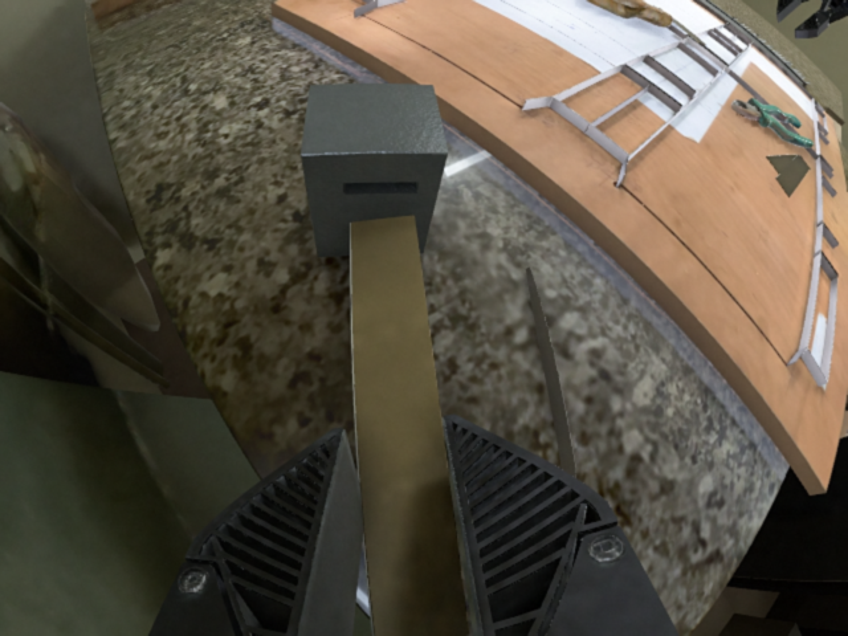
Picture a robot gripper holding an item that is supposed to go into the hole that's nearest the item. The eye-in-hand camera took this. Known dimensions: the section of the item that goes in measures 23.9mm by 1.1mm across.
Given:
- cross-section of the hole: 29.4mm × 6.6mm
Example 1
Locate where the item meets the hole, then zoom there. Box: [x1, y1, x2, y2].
[240, 130, 540, 430]
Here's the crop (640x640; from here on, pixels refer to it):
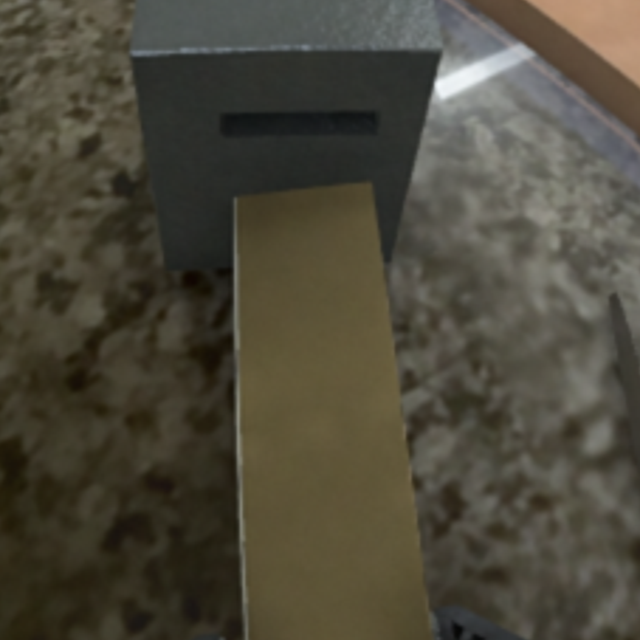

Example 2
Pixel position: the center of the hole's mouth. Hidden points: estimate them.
(299, 123)

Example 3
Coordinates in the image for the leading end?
(303, 190)

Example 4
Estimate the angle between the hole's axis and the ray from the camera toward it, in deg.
49

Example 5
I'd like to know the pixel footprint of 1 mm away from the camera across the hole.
3.6

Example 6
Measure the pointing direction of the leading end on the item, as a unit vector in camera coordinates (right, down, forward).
[-0.11, -0.86, 0.50]

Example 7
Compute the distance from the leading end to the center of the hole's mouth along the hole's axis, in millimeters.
15.1

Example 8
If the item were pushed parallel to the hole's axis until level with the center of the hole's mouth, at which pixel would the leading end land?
(298, 125)

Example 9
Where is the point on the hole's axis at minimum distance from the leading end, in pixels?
(304, 189)

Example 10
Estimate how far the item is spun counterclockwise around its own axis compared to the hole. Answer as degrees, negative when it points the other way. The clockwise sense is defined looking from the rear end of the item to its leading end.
8

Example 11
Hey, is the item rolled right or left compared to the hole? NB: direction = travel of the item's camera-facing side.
left

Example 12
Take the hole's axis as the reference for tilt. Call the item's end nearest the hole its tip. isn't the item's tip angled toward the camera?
no
